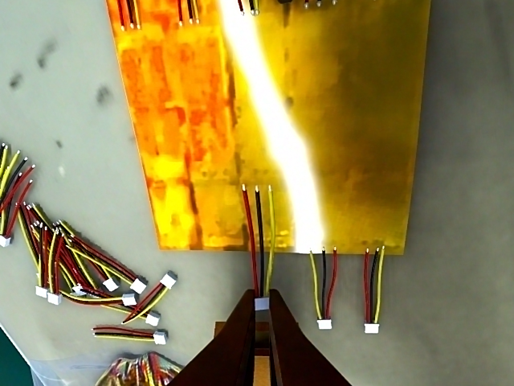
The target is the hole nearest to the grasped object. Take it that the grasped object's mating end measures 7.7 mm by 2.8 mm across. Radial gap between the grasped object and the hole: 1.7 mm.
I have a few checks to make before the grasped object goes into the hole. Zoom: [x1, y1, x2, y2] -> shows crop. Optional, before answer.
[170, 190, 330, 350]
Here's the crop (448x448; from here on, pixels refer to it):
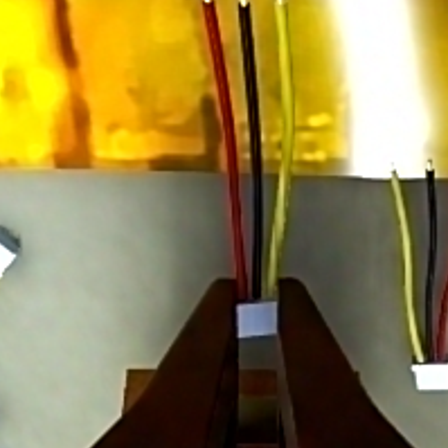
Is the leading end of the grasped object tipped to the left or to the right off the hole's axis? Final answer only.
right
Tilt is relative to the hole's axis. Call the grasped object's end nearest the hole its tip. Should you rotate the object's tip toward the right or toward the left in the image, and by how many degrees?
Toward the left, 2°
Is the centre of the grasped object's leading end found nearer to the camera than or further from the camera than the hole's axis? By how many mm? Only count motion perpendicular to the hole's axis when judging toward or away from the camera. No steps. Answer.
further, 5 mm
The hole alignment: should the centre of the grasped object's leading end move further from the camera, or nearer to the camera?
nearer
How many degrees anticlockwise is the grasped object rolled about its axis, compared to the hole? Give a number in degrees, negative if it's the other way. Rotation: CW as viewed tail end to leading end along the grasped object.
7
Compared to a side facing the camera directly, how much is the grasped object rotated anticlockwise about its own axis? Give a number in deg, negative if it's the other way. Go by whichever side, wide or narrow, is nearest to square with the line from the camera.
9
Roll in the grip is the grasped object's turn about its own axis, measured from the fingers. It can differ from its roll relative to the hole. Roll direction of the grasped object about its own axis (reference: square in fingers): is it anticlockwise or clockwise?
anticlockwise
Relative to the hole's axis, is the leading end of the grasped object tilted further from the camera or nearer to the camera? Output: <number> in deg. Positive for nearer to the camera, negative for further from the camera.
9
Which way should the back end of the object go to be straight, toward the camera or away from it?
Toward the camera, by 9°.
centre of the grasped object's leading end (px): [255, 329]
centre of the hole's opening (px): [250, 420]
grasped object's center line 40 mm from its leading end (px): [262, 77]
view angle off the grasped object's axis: 41°
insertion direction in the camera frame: [-0.03, 0.80, 0.60]
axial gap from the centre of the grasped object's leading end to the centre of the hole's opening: 15 mm
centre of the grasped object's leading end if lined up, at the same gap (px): [254, 363]
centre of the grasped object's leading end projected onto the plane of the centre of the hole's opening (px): [251, 387]
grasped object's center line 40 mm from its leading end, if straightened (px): [270, 115]
